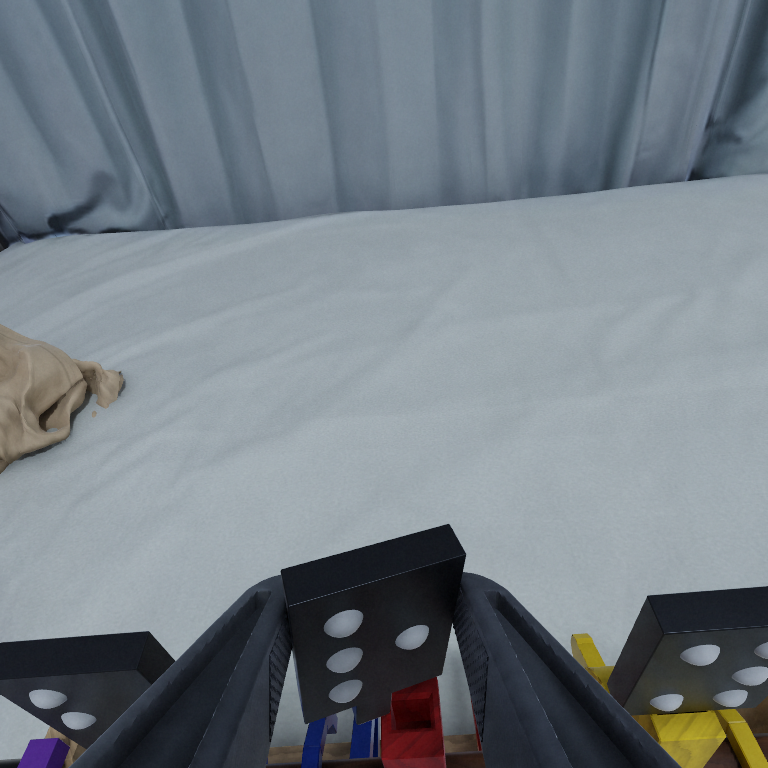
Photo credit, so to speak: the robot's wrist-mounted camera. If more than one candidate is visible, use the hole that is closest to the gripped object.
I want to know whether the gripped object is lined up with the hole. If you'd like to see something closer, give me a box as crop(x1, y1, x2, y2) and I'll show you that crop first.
crop(260, 558, 470, 768)
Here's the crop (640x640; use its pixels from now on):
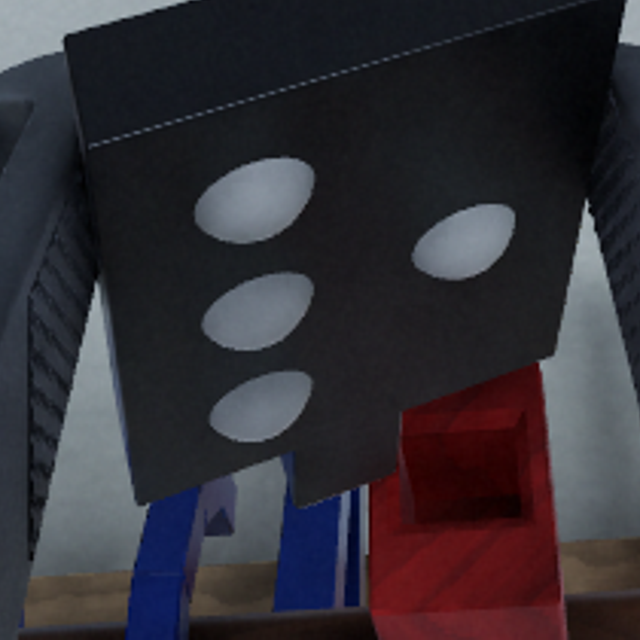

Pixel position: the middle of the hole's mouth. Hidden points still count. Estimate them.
(457, 470)

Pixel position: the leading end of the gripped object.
(336, 472)

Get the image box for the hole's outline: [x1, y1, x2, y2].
[391, 416, 527, 526]

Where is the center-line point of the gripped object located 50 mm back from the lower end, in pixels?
(349, 85)

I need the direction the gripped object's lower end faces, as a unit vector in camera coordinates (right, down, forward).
[-0.03, 0.81, 0.58]

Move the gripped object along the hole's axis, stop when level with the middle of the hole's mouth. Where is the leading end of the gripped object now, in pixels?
(343, 494)

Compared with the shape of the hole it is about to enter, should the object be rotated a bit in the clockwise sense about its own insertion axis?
Yes

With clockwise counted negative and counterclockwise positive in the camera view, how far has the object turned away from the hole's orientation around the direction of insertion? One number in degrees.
+18.4°

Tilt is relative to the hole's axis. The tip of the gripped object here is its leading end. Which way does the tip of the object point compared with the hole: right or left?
Left

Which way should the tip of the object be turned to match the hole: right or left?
Right

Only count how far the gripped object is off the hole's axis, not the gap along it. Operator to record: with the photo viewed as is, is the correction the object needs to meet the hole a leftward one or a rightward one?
Rightward

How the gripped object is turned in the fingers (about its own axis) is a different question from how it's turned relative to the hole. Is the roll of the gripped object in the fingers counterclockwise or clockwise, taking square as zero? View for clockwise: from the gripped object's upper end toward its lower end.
counterclockwise
